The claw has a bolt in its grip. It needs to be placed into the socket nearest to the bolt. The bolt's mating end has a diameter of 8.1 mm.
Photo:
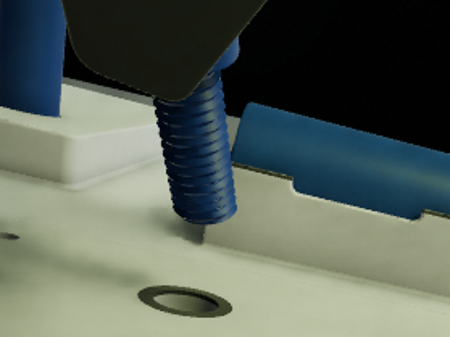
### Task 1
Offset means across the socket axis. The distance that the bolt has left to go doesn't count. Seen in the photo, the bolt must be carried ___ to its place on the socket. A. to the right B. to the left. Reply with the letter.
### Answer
B
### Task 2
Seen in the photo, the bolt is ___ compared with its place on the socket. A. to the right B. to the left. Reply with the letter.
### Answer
A
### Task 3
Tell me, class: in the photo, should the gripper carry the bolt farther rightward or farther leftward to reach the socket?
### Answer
It should carry it farther leftward.
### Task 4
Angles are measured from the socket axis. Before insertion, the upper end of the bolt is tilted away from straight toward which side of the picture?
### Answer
Left
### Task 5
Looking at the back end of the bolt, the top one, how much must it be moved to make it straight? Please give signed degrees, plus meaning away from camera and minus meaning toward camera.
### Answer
+23°
